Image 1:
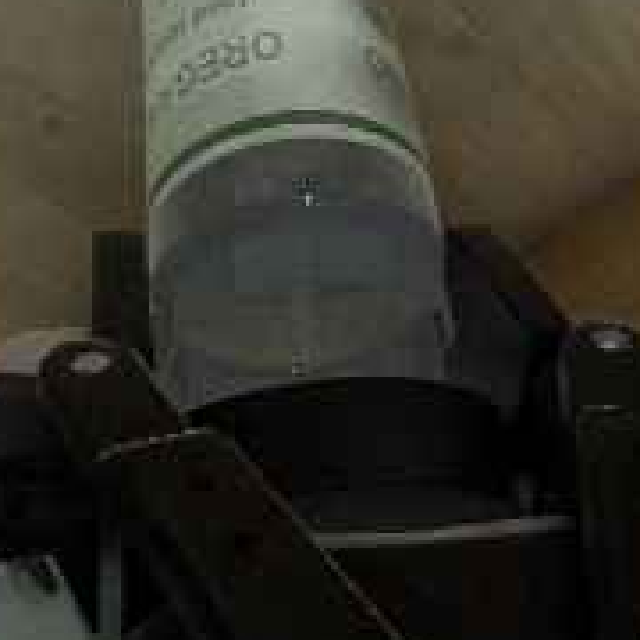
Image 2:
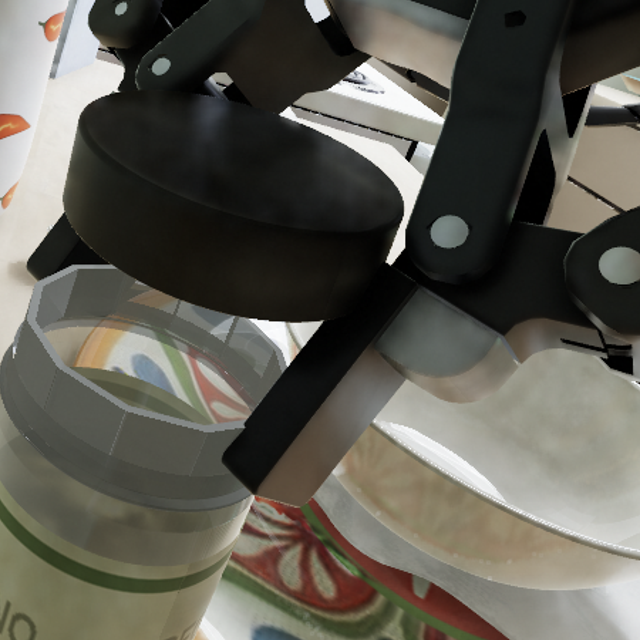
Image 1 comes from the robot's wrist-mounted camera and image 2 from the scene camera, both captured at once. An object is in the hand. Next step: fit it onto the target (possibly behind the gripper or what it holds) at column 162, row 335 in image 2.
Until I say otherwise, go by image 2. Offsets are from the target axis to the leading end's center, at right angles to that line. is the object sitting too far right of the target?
yes
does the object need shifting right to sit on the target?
no
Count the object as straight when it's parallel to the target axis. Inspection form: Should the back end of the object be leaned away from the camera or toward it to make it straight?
The back end should be leaned 4° away from the camera.
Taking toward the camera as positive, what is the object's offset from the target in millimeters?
-5.6 mm
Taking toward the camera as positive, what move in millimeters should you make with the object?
5.6 mm
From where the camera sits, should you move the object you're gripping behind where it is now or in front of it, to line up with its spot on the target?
In front
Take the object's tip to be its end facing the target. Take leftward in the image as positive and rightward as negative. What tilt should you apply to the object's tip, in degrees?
3°
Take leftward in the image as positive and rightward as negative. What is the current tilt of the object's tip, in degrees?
-3°
